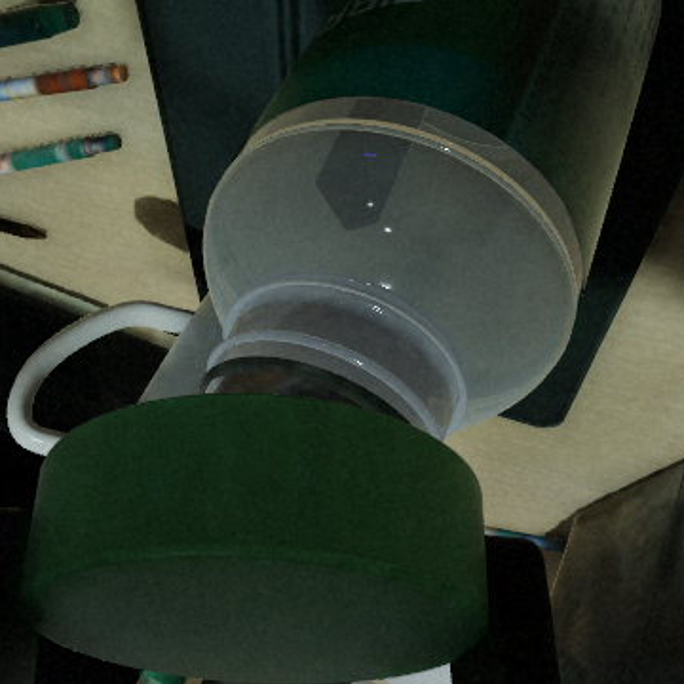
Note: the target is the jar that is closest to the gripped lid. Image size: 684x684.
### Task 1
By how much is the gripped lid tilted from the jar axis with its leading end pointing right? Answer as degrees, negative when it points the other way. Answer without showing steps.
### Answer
-19

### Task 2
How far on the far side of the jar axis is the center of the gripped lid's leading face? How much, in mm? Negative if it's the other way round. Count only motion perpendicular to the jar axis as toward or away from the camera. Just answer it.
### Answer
-32.1

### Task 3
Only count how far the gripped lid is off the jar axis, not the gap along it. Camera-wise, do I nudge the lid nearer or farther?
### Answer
farther

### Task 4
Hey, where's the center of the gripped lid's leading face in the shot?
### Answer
(260, 507)

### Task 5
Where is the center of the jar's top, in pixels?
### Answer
(309, 443)

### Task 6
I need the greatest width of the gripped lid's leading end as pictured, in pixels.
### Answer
442 px

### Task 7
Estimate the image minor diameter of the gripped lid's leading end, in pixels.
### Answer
187 px

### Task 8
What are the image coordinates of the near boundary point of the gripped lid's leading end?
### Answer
(302, 394)

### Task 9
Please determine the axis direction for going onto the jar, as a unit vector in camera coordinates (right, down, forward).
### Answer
[0.38, -0.81, 0.44]

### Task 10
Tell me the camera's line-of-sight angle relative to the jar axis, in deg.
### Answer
62°

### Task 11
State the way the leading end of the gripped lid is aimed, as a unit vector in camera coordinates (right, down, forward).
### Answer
[0.05, -0.88, 0.47]

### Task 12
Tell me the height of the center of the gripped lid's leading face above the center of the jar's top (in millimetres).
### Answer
29.9 mm

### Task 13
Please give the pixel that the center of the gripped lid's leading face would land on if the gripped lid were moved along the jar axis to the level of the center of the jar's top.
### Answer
(333, 348)
